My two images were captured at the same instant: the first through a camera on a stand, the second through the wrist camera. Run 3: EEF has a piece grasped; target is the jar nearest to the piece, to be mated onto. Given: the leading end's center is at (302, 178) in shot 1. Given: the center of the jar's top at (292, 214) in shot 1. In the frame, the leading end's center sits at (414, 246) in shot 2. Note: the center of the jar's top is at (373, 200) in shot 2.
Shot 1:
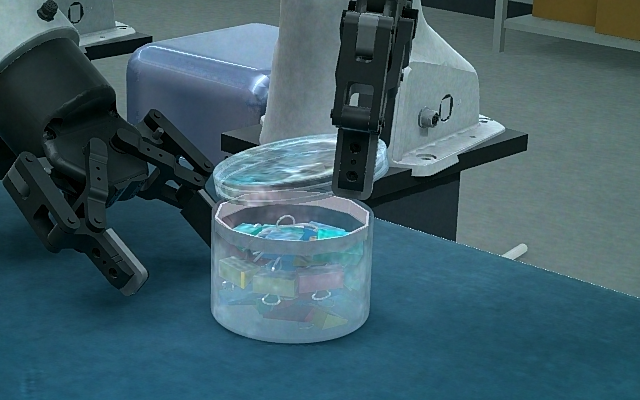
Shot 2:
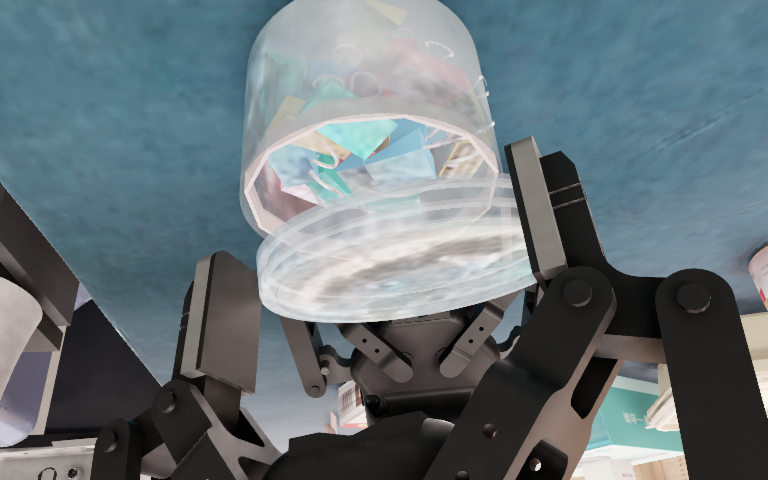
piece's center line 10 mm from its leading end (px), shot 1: (299, 161)
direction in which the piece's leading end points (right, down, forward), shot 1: [0.15, 0.95, 0.28]
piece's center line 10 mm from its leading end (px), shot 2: (419, 274)
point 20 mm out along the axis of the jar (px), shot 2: (376, 247)
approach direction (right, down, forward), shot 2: [-0.07, -0.86, 0.50]
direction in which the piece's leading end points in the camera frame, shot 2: [-0.15, -0.93, 0.34]
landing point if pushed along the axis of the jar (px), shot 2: (405, 174)
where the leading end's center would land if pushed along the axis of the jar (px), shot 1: (301, 225)

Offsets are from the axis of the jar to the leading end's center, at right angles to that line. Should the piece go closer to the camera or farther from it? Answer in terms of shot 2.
Farther

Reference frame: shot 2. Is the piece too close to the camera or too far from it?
Too close

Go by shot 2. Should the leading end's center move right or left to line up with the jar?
left

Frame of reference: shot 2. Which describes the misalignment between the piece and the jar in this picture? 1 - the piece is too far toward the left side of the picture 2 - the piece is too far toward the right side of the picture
2

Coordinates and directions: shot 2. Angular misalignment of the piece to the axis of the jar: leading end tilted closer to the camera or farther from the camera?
closer

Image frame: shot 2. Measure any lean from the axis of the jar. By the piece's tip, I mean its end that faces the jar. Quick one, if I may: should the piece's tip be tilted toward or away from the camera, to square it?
Away

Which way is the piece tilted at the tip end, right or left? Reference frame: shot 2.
Left

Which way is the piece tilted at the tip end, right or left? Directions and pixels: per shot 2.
Left
